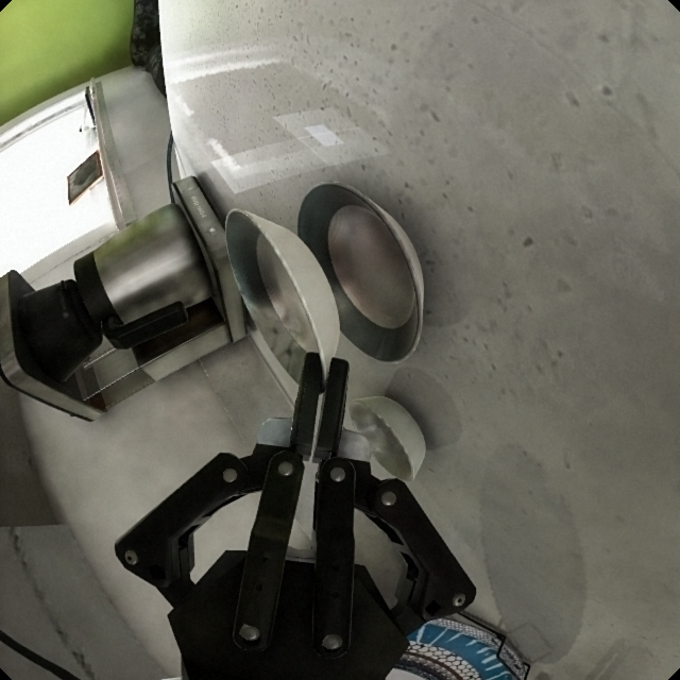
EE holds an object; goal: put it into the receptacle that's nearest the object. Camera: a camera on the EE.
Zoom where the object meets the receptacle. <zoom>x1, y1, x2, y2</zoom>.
<zoom>230, 80, 560, 410</zoom>
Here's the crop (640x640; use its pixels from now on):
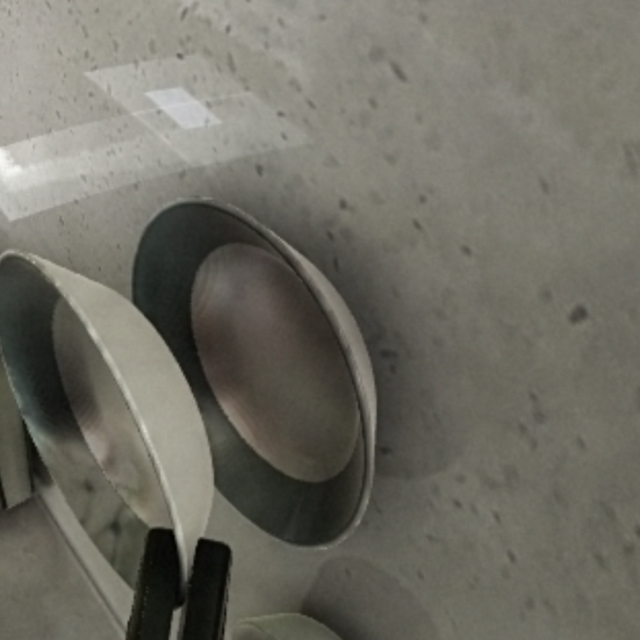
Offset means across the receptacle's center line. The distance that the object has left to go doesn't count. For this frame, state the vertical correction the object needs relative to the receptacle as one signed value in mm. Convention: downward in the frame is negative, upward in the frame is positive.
-4 mm
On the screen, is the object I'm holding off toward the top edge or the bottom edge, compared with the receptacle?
top
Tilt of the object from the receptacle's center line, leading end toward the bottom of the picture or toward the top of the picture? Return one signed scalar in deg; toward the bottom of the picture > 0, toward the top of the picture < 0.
0
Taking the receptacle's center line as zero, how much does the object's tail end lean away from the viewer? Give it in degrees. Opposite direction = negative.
0
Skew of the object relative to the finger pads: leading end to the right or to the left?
Right
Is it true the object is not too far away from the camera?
No
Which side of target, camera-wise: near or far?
Far.
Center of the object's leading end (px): (146, 403)
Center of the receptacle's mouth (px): (230, 383)
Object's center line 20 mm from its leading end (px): (72, 439)
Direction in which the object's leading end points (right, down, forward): [0.81, -0.45, 0.38]
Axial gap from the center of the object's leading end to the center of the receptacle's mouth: 18 mm
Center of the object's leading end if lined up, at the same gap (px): (165, 414)
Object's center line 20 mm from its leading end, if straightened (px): (72, 439)
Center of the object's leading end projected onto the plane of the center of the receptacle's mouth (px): (210, 374)
